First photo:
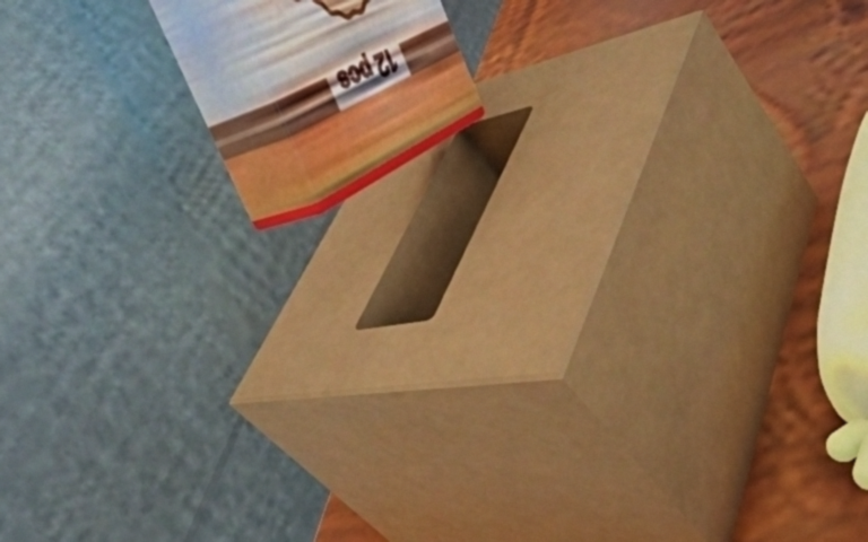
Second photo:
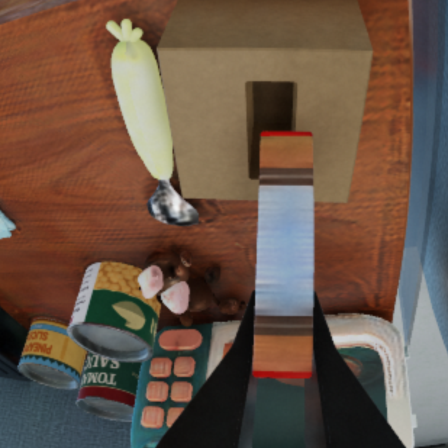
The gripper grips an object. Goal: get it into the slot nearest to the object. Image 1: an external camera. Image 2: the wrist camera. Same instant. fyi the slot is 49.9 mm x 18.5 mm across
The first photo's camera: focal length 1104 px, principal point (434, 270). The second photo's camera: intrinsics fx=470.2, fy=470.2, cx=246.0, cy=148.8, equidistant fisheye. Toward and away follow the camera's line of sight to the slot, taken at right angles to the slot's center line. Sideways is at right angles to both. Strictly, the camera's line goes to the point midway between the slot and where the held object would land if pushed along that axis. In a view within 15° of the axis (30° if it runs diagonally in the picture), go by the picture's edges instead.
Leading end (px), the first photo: (378, 170)
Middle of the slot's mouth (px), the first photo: (447, 213)
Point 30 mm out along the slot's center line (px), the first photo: (339, 89)
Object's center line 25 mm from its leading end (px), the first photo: (319, 33)
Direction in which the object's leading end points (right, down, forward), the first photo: [0.38, 0.90, 0.23]
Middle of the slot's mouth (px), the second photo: (271, 135)
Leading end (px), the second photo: (286, 158)
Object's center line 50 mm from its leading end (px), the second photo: (284, 297)
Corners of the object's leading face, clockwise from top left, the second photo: (260, 130), (312, 130), (306, 179), (265, 179)
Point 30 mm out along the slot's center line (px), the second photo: (268, 193)
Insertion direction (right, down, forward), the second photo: [0.06, -0.68, 0.73]
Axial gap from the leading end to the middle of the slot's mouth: 0.013 m
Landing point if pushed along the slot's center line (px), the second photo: (286, 134)
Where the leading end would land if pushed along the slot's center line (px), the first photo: (422, 219)
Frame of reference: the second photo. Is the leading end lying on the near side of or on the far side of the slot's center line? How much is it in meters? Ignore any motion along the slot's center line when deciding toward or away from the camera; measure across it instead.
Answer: 0.000 m
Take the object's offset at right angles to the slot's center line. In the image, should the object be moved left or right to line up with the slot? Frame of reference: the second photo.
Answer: Left
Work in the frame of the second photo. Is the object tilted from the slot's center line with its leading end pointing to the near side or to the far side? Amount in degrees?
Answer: Near side, 24.6°
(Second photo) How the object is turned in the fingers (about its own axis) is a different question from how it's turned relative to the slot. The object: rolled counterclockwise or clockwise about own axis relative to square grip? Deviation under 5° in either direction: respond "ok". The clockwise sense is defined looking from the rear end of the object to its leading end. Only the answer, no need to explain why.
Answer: ok
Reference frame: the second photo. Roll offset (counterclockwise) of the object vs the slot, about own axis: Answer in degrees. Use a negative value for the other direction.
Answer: 1.4
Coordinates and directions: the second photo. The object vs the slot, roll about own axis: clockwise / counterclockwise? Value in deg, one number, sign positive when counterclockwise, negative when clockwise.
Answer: 1.4
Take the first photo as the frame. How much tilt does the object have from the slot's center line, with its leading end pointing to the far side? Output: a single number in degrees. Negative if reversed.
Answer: -16.9
